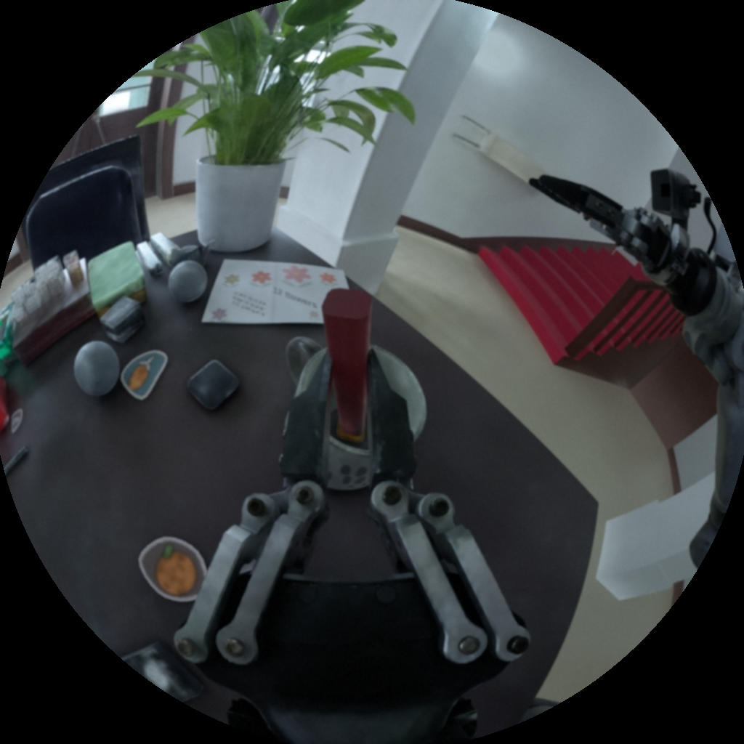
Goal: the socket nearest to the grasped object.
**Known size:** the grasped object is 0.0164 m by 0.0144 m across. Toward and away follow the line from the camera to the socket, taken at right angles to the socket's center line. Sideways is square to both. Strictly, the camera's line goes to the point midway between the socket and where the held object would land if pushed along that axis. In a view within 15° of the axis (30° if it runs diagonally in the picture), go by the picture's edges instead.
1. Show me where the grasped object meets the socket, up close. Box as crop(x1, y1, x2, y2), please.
crop(310, 370, 420, 480)
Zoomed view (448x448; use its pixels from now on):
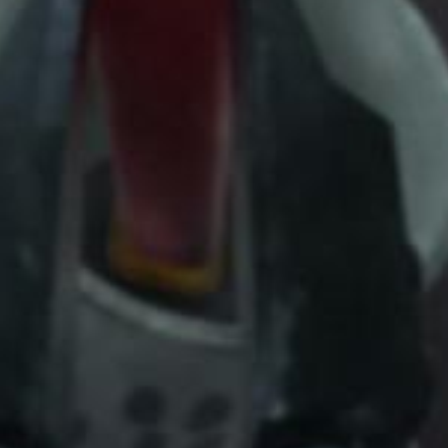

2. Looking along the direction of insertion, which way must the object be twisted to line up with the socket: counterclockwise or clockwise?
counterclockwise

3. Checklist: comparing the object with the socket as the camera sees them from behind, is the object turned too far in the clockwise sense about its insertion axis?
Yes

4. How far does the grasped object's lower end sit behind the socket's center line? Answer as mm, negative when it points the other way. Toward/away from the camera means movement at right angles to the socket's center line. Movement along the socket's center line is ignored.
-7.5

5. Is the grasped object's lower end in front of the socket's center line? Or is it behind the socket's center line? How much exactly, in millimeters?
7.5 mm in front
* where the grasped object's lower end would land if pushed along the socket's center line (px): (149, 267)
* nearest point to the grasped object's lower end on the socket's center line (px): (193, 200)

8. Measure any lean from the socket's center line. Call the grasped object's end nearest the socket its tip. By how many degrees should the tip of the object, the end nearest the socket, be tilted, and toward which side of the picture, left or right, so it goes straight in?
11.4° to the left

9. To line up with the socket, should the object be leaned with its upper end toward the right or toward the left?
Its upper end should be leaned toward the right.
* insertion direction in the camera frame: [-0.32, 0.59, 0.75]
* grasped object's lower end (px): (174, 229)

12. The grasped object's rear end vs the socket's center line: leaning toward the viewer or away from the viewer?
toward
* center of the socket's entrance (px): (168, 240)
